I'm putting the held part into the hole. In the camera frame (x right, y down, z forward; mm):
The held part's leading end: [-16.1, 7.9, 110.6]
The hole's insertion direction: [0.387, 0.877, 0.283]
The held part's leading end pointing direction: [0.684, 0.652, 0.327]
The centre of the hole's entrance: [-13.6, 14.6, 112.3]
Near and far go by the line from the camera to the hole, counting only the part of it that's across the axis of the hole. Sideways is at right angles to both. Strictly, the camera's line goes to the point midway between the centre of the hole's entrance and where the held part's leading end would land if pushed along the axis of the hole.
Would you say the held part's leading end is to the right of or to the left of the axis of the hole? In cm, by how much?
Right, 0.1 cm
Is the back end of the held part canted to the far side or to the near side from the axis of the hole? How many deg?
0°
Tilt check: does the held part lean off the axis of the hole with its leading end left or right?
Right
